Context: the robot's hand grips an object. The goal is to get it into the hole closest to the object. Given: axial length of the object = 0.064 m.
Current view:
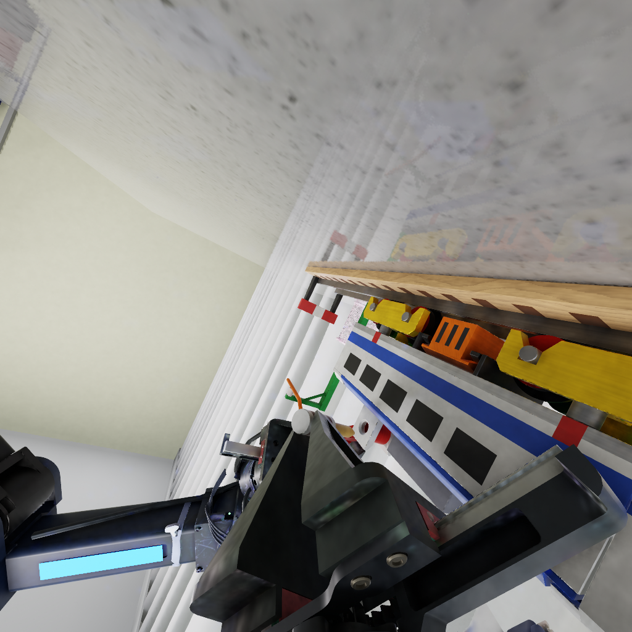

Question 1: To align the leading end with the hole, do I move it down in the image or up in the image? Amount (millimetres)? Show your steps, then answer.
Leading end at [353, 433], hole at [363, 427]
Gap along the axis ≈ 9.0 mm
Pushed straight in, it lands at [362, 435]
Its miss has a component of 8.8 px down in the image
Scale that way ≈ 1.39 px/mm
Offset = 8.8 / 1.39 = 6.3 mm
Answer: 6.3 mm up
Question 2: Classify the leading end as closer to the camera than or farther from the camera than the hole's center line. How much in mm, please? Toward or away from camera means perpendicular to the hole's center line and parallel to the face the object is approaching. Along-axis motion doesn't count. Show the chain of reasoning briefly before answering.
Leading end at [353, 433], hole at [363, 427]
Gap along the axis ≈ 9.0 mm
Pushed straight in, it lands at [362, 435]
Its miss has a component of 0.5 px closer to the camera
Scale that way ≈ 0.87 px/mm
Offset = 0.5 / 0.87 = 0.6 mm
Answer: 0.6 mm closer
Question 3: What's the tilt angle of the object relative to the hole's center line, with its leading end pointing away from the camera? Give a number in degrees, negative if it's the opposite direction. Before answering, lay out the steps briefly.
If it were straight, the object would be seen about 52° from end-on
It's seen about 29° from end-on
Its tail end leans 52 - 29 = 23° closer to the camera, so its leading end points farther from the camera
Answer: 23
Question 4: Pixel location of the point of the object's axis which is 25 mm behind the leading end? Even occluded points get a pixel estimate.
[335, 429]
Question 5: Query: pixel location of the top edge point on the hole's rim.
[365, 420]
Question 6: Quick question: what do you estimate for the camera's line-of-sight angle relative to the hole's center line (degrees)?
50
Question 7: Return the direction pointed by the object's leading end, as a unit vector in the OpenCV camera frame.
[0.58, 0.42, 0.70]
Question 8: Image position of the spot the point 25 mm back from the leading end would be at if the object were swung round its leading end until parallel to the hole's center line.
[325, 424]
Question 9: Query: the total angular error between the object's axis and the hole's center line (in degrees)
23
